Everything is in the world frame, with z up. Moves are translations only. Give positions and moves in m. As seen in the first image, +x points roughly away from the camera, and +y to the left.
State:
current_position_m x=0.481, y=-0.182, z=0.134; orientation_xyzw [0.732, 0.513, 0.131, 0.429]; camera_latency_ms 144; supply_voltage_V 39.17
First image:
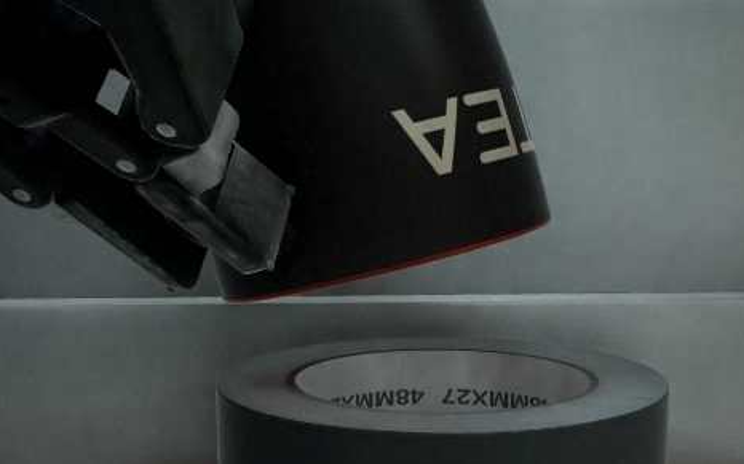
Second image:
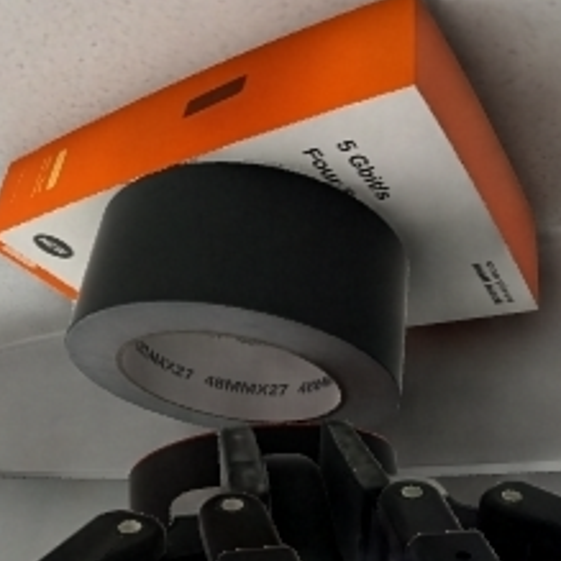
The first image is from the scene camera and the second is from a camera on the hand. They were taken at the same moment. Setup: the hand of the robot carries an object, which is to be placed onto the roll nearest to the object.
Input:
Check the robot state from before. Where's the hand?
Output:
x=0.481, y=-0.182, z=0.134
